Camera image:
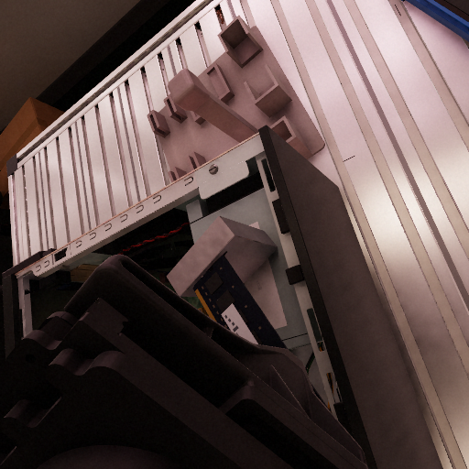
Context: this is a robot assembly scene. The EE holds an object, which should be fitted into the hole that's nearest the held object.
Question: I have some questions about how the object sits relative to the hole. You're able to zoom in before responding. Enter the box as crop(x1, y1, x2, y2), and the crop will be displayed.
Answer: crop(150, 220, 290, 360)
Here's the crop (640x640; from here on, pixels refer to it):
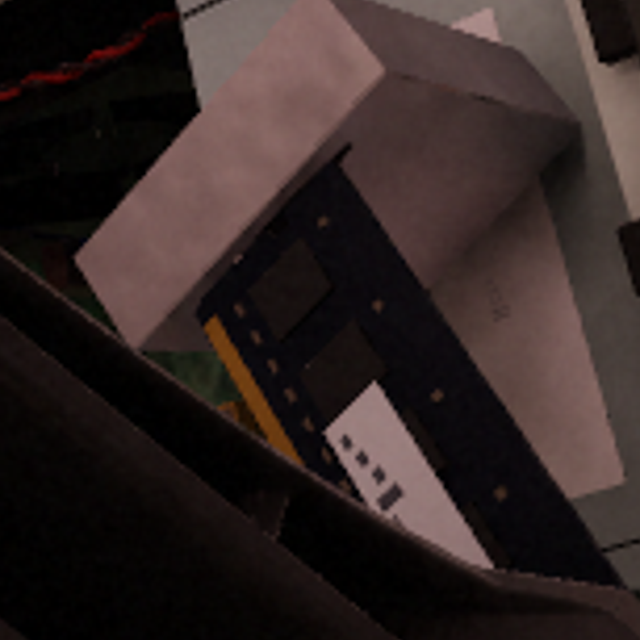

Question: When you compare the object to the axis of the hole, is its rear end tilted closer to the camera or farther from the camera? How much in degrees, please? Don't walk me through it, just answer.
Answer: closer, 3°

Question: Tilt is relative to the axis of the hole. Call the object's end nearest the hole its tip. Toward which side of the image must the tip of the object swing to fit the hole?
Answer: Left

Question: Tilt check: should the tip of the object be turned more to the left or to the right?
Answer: left

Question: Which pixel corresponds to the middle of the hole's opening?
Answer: [278, 223]

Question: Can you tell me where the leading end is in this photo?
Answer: [263, 236]

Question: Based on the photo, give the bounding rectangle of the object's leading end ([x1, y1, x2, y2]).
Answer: [191, 159, 337, 309]

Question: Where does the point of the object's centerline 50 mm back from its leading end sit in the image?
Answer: [456, 543]

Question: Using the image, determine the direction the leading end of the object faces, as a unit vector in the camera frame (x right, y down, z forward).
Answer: [-0.50, -0.68, 0.53]

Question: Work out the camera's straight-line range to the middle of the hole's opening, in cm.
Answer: 23.7 cm

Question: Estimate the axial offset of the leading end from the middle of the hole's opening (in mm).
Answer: 1.4 mm

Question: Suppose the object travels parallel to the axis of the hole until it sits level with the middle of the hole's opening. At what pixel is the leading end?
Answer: [258, 228]
